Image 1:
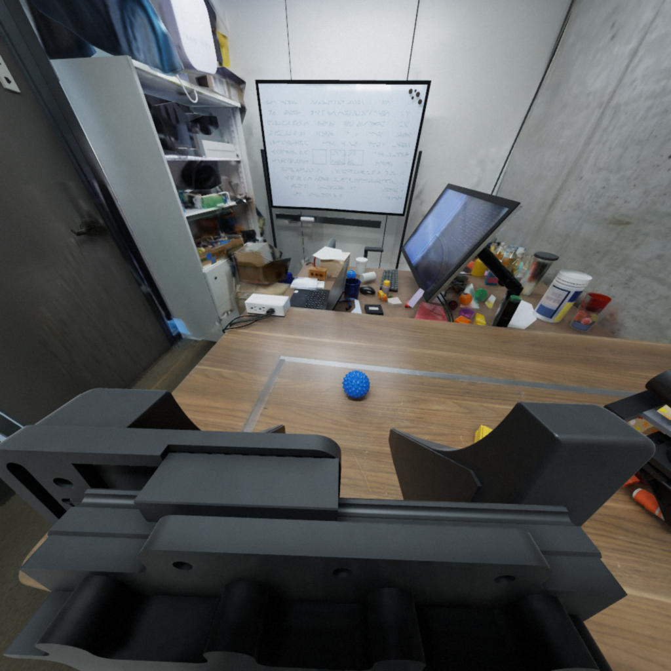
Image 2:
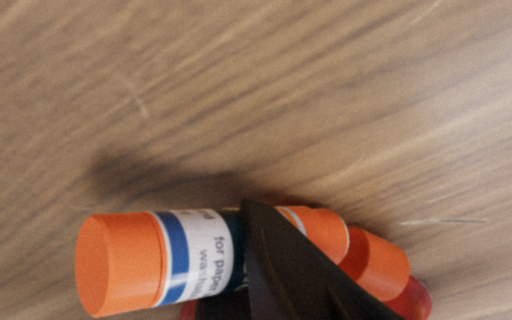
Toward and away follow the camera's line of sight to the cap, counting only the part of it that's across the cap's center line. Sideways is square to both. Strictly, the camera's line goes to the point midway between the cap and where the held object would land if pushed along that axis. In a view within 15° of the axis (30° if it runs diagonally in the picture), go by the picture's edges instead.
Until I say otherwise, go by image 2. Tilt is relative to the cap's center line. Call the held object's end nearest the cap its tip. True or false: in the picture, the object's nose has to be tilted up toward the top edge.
False
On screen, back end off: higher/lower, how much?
Lower, 19°
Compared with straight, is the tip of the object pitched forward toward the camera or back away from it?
The tip is pitched back away from the camera.
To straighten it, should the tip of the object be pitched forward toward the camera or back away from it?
The tip should be pitched forward toward the camera.
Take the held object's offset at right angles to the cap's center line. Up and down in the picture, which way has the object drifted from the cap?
Up
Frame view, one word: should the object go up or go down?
down
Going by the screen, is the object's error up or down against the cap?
The error is up on the screen.
